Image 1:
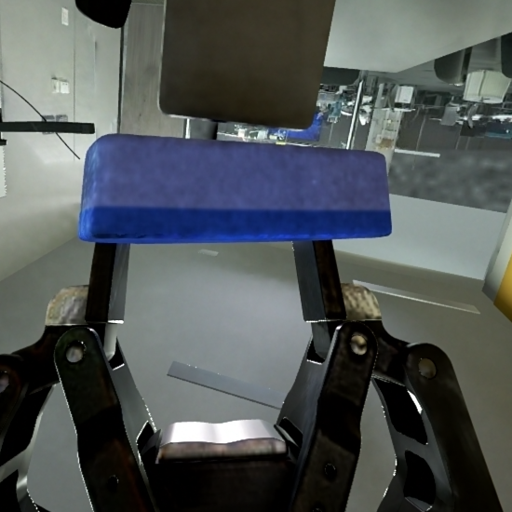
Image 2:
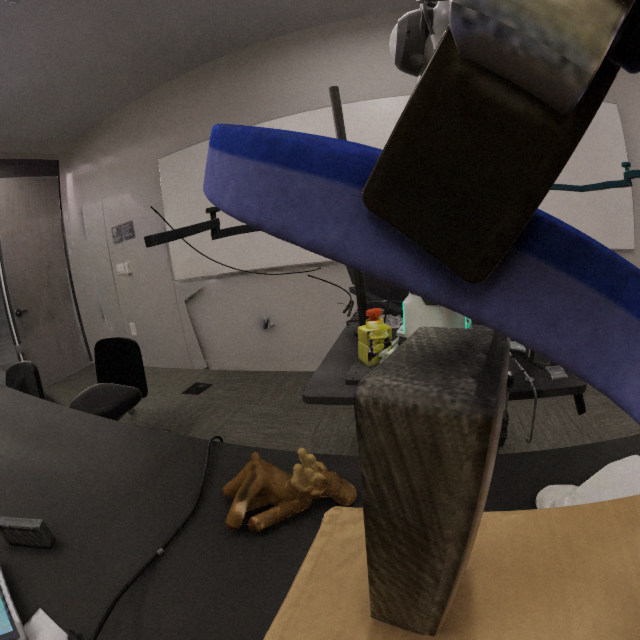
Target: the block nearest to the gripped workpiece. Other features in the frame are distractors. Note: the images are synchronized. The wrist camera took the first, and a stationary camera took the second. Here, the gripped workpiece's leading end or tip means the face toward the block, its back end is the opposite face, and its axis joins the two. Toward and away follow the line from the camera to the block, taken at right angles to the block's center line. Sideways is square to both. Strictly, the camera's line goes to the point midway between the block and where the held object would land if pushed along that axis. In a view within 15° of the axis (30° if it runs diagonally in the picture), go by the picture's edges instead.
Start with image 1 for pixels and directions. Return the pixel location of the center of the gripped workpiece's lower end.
(216, 187)
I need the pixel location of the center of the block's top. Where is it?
(230, 121)
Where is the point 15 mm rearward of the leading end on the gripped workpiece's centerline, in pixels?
(216, 227)
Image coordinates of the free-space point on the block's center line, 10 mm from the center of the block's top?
(226, 149)
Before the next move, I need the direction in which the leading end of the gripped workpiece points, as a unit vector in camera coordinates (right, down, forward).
[0.00, -0.98, 0.21]
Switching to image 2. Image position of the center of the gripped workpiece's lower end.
(444, 256)
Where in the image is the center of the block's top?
(447, 351)
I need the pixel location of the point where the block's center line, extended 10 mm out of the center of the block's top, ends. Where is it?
(447, 315)
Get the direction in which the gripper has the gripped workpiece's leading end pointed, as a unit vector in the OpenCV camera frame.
[-0.22, 0.82, 0.53]
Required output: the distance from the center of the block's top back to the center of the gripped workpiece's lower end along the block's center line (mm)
25
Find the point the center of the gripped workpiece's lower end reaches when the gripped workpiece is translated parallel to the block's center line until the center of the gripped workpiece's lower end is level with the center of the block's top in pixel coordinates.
(447, 348)
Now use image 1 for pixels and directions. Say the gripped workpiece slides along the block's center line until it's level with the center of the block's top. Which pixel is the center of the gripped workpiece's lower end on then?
(224, 121)
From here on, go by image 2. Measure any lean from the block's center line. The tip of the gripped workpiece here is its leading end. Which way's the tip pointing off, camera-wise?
Away from the camera.
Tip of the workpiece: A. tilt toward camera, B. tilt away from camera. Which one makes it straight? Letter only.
A
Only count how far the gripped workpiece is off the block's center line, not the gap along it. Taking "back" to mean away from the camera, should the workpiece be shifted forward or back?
forward
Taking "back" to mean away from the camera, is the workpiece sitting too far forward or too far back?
too far back
